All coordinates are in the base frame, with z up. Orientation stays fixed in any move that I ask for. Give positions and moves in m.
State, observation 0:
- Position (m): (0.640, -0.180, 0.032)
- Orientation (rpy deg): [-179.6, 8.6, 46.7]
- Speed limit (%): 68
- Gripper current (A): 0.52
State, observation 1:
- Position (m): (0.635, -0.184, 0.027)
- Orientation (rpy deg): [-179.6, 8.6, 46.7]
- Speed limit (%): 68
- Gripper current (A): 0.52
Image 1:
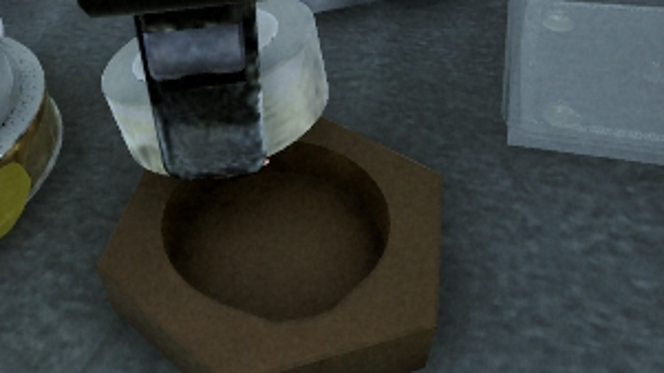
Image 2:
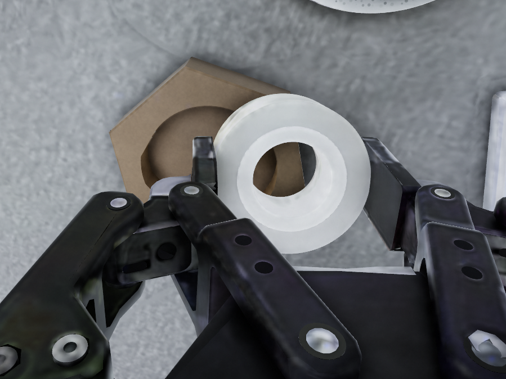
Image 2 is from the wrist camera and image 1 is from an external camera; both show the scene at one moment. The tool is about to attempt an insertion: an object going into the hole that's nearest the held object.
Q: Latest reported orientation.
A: [-179.6, 8.6, 46.7]
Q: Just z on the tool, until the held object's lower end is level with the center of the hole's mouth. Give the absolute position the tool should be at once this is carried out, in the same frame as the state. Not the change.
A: (0.635, -0.184, 0.017)
